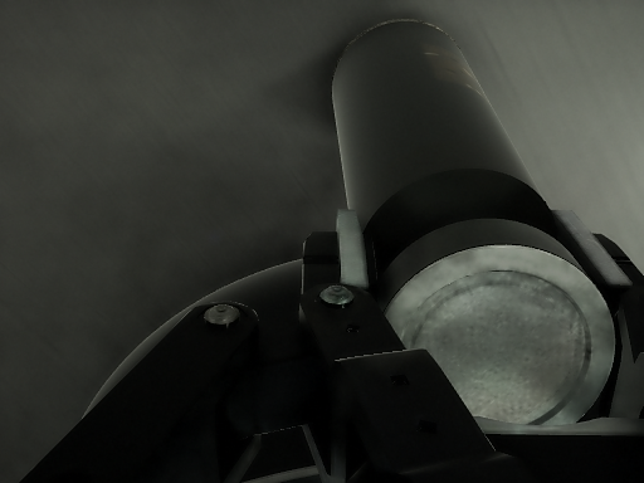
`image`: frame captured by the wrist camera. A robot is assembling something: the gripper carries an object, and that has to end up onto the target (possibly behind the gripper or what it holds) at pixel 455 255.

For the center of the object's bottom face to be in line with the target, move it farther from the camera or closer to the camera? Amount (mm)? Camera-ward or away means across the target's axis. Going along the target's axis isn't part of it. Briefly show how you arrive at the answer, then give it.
Leading end at (478, 322), target at (455, 255)
Gap along the axis ≈ 18.6 mm
Pushed straight on, it lands at (459, 263)
Its miss has a component of 8.4 px farther from the camera
Scale that way ≈ 3.92 px/mm
Offset = 8.4 / 3.92 = 2.1 mm
Answer: Closer, 2.1 mm
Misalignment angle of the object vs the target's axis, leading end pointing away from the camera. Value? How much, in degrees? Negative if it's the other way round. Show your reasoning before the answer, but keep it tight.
If it were straight, the object would be seen about 42° from end-on
It's seen about 30° from end-on
Its back end leans 42 - 30 = 12° closer to the camera, so its leading end points farther from the camera
Answer: 12
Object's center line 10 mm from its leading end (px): (489, 349)
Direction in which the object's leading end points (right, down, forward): [0.01, -0.37, 0.93]
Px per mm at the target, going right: 5.0
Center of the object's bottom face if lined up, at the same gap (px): (474, 314)
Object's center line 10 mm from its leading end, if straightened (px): (490, 359)
